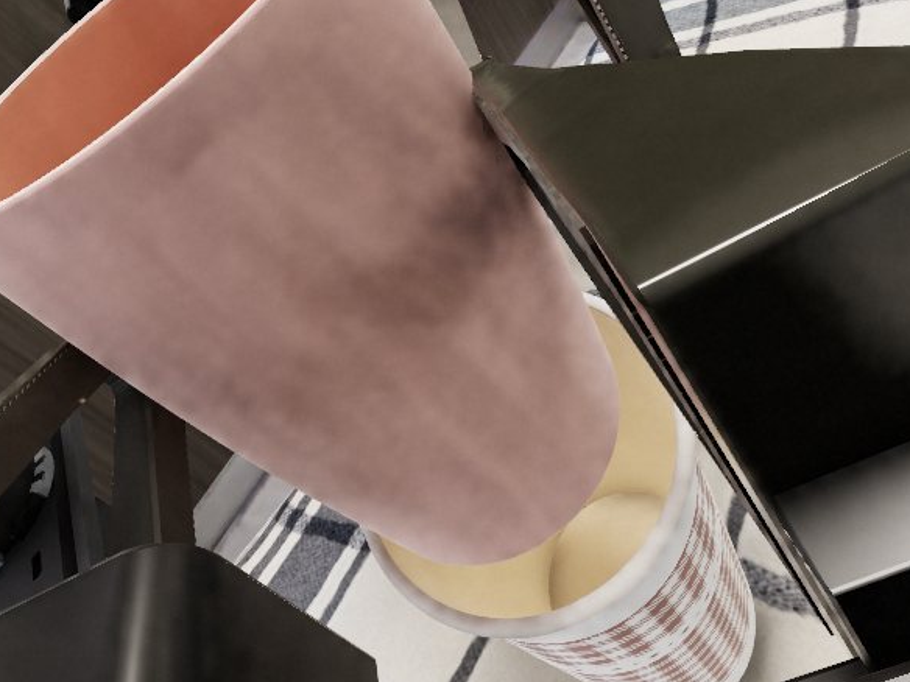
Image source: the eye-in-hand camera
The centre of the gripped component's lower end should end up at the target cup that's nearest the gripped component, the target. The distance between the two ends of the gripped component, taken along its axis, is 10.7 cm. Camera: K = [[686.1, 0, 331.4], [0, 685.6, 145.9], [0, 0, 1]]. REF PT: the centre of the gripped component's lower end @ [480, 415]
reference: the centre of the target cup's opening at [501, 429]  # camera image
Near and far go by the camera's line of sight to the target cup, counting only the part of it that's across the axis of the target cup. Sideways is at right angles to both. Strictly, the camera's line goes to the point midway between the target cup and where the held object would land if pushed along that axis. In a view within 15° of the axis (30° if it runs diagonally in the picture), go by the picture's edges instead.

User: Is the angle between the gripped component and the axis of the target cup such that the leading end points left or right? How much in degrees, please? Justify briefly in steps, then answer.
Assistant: Leading end at [480, 415]
50 mm back along its center line: [351, 273]
If it were straight, that would be at [354, 272]
The difference has a component of 2.3 px left
At about 5.72 px/mm, that's 2.3 / 5.72 = 0.4 mm
Its tail end leans asin(0.4 / 50) = 0° that way
=> 0°

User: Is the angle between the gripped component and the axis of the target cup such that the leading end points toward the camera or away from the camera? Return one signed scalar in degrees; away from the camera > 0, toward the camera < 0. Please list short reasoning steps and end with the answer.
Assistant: Leading end at [480, 415]
50 mm back along its center line: [351, 273]
If it were straight, that would be at [354, 272]
The difference has a component of 1.3 px away from the camera
At about 3.5 px/mm, that's 1.3 / 3.5 = 0.4 mm
Its tail end leans asin(0.4 / 50) = 0° that way
=> 0

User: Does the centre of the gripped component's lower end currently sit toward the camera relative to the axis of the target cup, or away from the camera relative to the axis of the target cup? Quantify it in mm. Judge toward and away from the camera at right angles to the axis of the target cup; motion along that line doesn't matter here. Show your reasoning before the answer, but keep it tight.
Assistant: Leading end at [480, 415], target cup at [501, 429]
Gap along the axis ≈ 3.8 mm
Pushed straight in, it lands at [488, 424]
Its miss has a component of 11.9 px away from the camera
Scale that way ≈ 4.18 px/mm
Offset = 11.9 / 4.18 = 2.8 mm
=> 2.8 mm away

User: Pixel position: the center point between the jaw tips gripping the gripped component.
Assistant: [305, 212]

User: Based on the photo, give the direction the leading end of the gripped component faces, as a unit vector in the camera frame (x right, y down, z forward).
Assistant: [0.56, 0.69, 0.47]

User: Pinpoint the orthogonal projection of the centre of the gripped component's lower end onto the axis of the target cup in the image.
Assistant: [493, 420]

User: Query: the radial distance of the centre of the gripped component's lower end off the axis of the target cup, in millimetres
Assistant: 3.1
